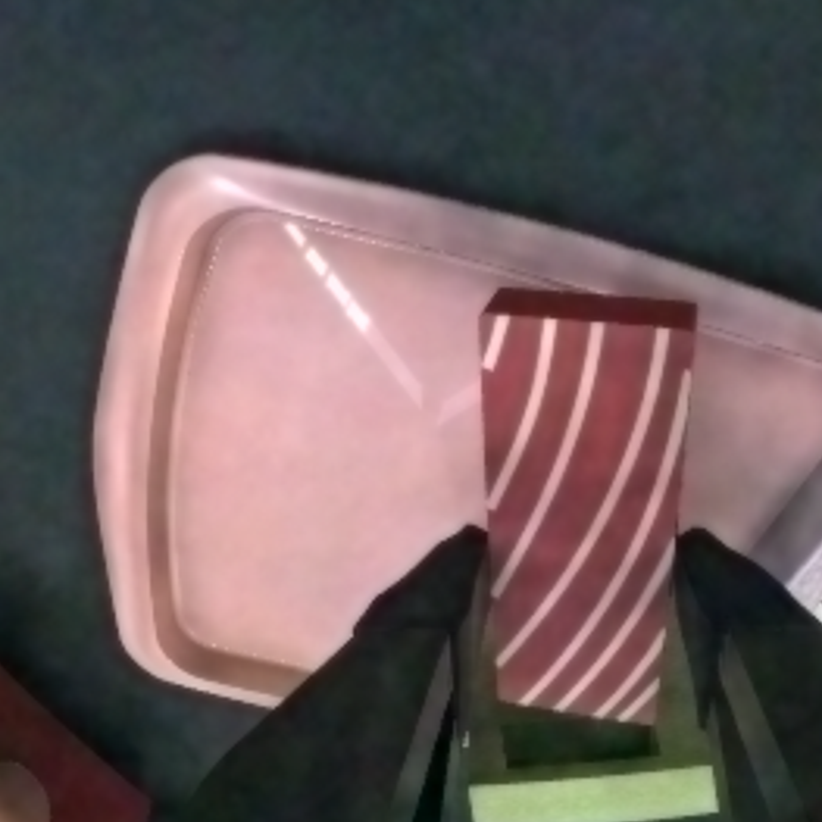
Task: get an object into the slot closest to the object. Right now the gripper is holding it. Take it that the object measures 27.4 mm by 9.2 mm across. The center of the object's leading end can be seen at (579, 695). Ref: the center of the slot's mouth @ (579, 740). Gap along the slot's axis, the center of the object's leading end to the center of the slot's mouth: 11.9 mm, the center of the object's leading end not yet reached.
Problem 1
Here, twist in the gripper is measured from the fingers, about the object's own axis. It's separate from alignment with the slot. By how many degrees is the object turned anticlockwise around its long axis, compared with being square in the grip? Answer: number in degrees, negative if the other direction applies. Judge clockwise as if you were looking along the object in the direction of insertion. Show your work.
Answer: Across its leading end, its midline runs from (504, 684) to (657, 706)
Square in the fingers, that would run from (502, 694) to (657, 695)
So it's rolled about 11° clockwise
Answer: -11
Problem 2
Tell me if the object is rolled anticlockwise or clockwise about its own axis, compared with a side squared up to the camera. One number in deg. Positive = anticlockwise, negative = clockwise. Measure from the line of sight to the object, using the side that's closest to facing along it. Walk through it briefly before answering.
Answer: Across its leading end, its midline runs from (504, 684) to (657, 706)
Square to the camera, that would run from (502, 692) to (657, 697)
So it's rolled about 9° clockwise
Answer: -9
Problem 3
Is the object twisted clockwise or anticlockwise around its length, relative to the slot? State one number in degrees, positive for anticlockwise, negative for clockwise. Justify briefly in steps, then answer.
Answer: Across its leading end, its midline runs from (504, 684) to (657, 706)
Matched to the slot, that would run from (502, 700) to (656, 690)
So it's rolled about 16° clockwise
Answer: -16
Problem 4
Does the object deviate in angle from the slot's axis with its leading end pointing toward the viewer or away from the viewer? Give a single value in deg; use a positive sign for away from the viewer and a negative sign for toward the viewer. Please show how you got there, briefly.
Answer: If it were straight, the object would be seen about 41° from end-on
It's seen about 41° from end-on
Its tail end leans 41 - 41 = 0°
Answer: 0
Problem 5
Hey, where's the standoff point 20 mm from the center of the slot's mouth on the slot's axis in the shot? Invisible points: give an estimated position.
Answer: (579, 667)
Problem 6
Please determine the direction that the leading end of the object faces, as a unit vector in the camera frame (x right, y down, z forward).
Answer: [-0.02, 0.83, 0.56]
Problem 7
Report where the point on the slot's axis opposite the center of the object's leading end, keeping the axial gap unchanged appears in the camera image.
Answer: (579, 699)
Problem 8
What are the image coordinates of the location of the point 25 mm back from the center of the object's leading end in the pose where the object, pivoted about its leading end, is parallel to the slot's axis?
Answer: (579, 590)
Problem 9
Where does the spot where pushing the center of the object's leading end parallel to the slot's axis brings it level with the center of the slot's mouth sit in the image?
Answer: (580, 737)
